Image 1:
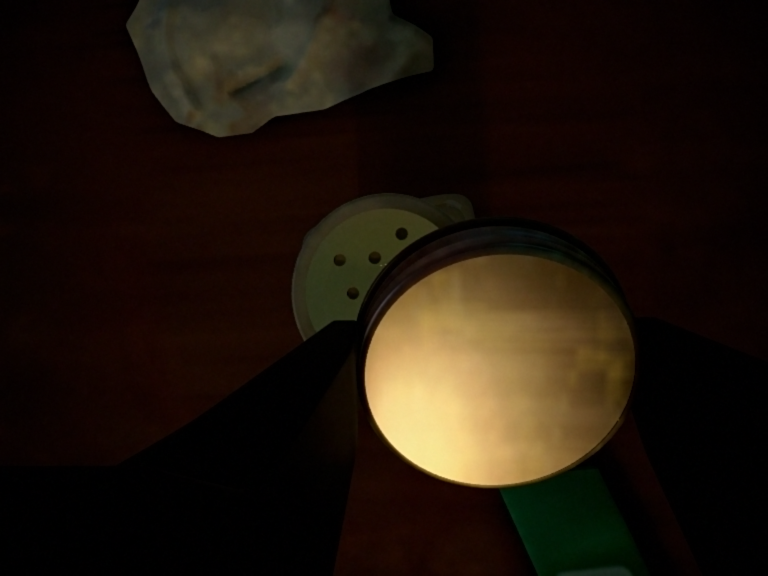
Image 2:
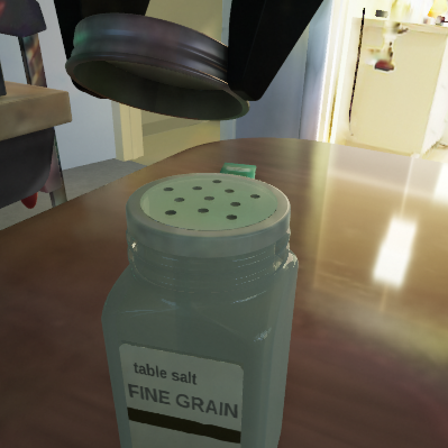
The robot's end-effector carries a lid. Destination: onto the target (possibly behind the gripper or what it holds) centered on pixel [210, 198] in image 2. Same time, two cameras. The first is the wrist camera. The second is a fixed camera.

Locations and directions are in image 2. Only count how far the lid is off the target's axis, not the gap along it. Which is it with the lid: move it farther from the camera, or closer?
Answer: Move it closer to the camera, 19.9 mm.
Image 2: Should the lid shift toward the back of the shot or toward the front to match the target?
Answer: Toward the front
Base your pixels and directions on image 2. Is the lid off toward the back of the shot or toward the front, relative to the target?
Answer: Toward the back
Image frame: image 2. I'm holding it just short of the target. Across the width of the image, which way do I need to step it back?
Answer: To the right.
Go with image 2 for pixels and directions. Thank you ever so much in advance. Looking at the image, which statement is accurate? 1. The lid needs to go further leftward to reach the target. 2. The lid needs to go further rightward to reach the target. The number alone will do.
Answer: 2
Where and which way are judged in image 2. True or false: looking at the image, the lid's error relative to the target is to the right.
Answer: False
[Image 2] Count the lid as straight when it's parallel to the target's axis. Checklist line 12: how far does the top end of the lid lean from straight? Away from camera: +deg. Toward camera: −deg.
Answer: 26°
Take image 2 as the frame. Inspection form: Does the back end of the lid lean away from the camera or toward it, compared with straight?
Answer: The back end leans 26° away from the camera.
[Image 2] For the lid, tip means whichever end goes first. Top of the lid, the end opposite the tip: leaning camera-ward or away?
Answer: Away
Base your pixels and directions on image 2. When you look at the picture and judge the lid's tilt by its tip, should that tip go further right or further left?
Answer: The tip should go further right.
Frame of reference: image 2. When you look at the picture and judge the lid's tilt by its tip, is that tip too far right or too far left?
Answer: The tip is too far left.
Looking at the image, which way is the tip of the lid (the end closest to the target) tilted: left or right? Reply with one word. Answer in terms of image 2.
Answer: left
